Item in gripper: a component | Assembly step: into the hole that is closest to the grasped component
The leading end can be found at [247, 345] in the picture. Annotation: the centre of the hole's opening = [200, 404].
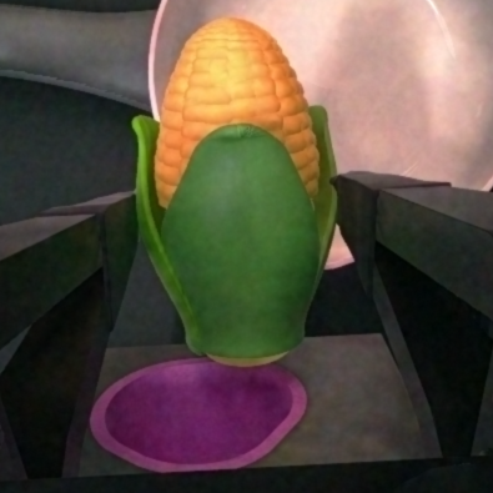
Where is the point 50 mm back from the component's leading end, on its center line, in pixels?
[237, 147]
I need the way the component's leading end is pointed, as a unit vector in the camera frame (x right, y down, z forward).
[0.05, 0.94, 0.33]
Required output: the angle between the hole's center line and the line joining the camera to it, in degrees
58°
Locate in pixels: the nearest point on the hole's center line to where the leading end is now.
[196, 361]
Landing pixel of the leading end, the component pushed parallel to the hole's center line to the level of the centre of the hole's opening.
[250, 387]
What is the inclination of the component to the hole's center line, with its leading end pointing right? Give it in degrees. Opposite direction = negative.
0
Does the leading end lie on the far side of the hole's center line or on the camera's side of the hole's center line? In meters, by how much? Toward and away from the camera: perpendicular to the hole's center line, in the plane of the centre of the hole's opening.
far side, 0.0062 m
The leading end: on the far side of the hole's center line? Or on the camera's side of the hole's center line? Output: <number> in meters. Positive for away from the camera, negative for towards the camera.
0.0062
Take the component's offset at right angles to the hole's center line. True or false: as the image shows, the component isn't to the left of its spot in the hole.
True
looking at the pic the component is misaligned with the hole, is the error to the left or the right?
to the right
